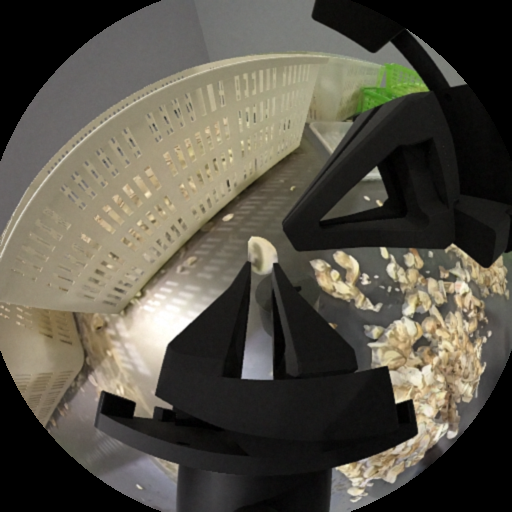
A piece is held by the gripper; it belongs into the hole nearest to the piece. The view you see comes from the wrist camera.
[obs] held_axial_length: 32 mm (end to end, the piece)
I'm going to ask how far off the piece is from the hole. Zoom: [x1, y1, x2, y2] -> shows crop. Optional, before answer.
[200, 210, 330, 340]
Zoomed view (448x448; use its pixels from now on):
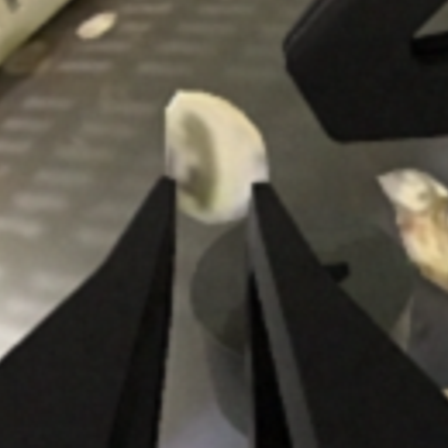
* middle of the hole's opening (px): (300, 276)
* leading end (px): (223, 220)
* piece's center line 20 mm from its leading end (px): (210, 144)
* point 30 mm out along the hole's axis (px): (291, 165)
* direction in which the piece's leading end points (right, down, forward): [0.14, 0.70, 0.70]
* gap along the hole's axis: 0.023 m
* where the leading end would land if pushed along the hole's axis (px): (238, 303)

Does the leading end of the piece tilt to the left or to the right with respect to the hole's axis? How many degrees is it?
1° left

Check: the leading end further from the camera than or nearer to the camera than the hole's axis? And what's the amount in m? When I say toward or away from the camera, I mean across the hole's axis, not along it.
0.006 m nearer

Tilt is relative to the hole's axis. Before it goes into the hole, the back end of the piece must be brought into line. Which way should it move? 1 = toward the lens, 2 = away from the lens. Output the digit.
2

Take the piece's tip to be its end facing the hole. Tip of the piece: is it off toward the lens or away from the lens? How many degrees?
Away from the lens, 11°
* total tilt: 11°
